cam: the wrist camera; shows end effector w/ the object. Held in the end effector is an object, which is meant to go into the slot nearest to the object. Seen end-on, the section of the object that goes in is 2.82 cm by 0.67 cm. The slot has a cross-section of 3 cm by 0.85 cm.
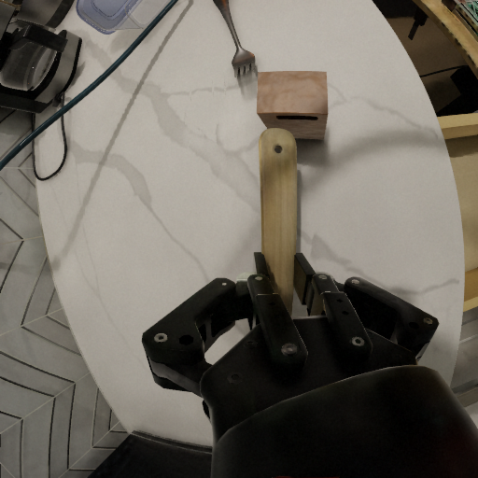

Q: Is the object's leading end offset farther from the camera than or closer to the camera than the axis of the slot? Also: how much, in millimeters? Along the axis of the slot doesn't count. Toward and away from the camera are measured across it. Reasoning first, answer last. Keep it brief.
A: Leading end at (276, 128), slot at (297, 117)
Gap along the axis ≈ 6.4 mm
Pushed straight in, it lands at (277, 121)
Its miss has a component of 4.5 px farther from the camera
Scale that way ≈ 0.44 px/mm
Offset = 4.5 / 0.44 = 10.2 mm
Answer: 10.2 mm farther
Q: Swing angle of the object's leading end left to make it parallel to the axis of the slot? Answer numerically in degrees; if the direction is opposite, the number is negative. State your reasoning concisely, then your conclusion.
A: Leading end at (276, 128)
50 mm back along its center line: (278, 193)
If it were straight, that would be at (273, 193)
The difference has a component of 4.4 px right
At about 1.37 px/mm, that's 4.4 / 1.37 = 3.2 mm
Its rear end leans asin(3.2 / 50) = 4° that way, so its leading end points left
Answer: -4
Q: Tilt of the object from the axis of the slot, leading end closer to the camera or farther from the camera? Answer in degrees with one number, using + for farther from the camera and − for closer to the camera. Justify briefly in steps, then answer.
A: If it were straight, the object would be seen about 73° from end-on
It's seen about 66° from end-on
Its rear end leans 73 - 66 = 7° closer to the camera, so its leading end points farther from the camera
Answer: +7
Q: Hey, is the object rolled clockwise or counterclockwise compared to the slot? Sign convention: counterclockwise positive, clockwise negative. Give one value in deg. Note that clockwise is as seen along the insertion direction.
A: -19
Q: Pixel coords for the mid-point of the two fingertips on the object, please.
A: (277, 265)
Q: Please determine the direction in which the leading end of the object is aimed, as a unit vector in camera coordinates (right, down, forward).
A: [0.01, -1.00, -0.05]
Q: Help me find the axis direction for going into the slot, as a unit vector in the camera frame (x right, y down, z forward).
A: [0.05, -0.98, -0.17]
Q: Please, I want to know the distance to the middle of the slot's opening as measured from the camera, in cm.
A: 17.8 cm
